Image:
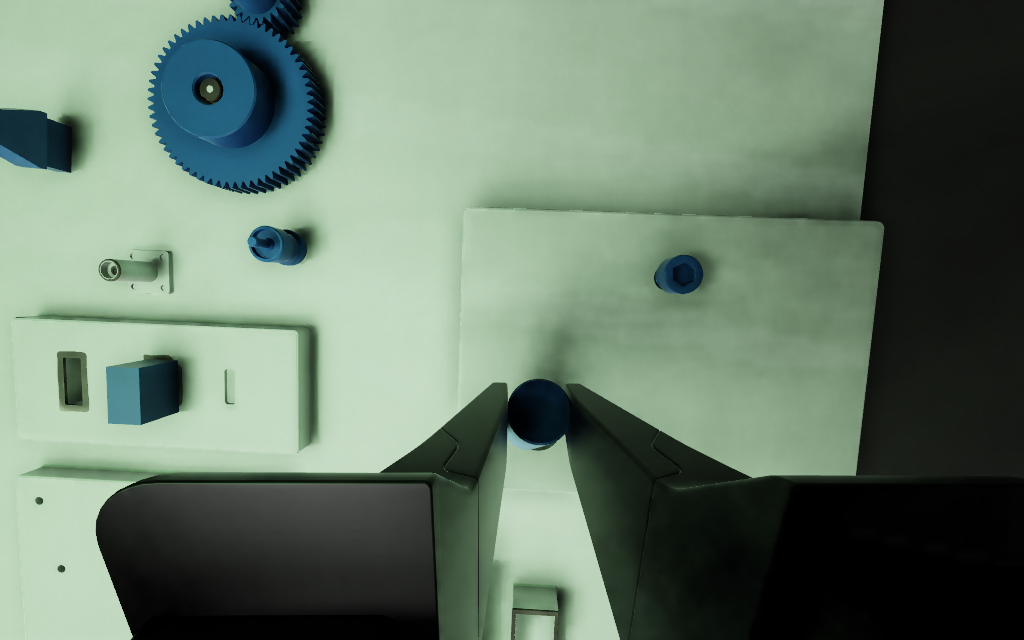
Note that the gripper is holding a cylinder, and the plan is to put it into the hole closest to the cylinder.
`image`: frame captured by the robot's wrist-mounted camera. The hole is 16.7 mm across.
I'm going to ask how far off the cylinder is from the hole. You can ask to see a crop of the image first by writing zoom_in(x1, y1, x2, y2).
zoom_in(370, 310, 640, 580)
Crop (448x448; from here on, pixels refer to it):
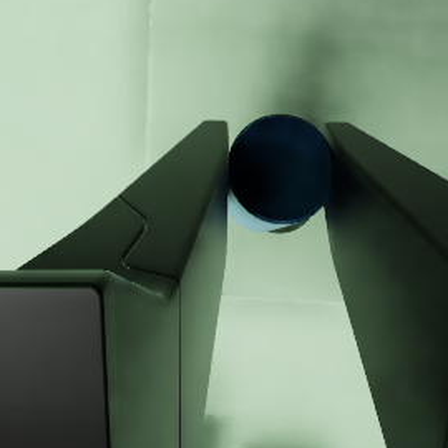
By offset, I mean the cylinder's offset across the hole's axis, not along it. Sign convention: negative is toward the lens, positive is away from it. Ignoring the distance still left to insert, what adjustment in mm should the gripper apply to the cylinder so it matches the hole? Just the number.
2.9
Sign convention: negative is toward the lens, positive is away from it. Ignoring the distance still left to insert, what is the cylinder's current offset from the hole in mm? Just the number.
-2.9
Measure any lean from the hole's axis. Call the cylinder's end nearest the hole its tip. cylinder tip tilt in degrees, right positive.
-5
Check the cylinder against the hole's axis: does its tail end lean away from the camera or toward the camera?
Toward
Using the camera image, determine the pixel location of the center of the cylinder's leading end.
(260, 193)
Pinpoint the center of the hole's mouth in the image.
(279, 197)
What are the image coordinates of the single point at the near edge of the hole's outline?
(277, 160)
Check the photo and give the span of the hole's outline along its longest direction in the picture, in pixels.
74 px
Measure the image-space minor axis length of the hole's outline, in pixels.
72 px
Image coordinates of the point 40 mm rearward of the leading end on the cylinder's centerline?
(276, 173)
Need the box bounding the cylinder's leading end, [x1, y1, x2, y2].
[223, 156, 296, 232]
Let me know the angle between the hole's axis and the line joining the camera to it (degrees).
20 deg
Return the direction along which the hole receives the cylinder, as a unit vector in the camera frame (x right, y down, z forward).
[0.03, -0.08, 1.00]
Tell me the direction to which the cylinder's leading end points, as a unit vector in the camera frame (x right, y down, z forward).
[-0.03, 0.34, 0.94]
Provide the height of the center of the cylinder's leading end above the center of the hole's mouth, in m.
0.0051 m
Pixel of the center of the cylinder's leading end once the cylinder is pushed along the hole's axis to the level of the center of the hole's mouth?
(259, 185)
